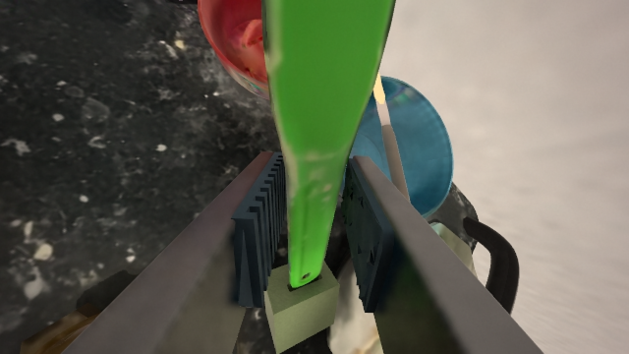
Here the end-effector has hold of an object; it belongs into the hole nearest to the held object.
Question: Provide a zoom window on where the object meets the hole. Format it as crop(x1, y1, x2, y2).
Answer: crop(230, 160, 390, 320)
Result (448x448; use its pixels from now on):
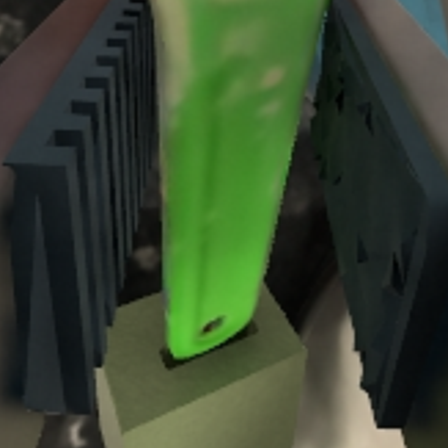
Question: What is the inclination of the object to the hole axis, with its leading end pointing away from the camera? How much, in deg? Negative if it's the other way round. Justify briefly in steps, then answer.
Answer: Leading end at (210, 340)
50 mm back along its center line: (225, 208)
If it were straight, that would be at (218, 152)
The difference has a component of 48.2 px nearer to the camera
At about 3.94 px/mm, that's 48.2 / 3.94 = 12.2 mm
Its rear end leans asin(12.2 / 50) = 14° that way, so its leading end points further from the camera
Final answer: 14
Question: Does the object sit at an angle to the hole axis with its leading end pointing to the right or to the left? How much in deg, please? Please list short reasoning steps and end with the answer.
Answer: Leading end at (210, 340)
50 mm back along its center line: (225, 208)
If it were straight, that would be at (218, 152)
The difference has a component of 8.8 px to the right
At about 5.98 px/mm, that's 8.8 / 5.98 = 1.5 mm
Its rear end leans asin(1.5 / 50) = 2° that way, so its leading end points to the left
Final answer: 2 degrees left
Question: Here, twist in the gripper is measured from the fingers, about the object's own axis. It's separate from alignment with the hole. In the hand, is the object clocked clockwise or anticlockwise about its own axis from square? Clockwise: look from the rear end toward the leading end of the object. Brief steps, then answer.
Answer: Across its leading end, its midline runs from (185, 353) to (235, 328)
Square in the fingers, that would run from (183, 339) to (238, 342)
So it's rolled about 29° anticlockwise
Final answer: anticlockwise
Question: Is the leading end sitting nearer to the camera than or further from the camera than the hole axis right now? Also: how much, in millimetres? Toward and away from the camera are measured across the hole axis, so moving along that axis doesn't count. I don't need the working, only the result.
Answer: 2.0 mm nearer
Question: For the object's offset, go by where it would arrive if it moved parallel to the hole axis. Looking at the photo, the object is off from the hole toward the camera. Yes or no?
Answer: Yes
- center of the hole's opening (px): (210, 340)
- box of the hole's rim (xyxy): [158, 312, 260, 371]
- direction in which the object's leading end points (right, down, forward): [-0.08, 0.76, 0.64]
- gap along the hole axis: 2.7 mm
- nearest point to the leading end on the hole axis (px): (210, 332)
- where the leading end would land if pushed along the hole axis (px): (210, 349)
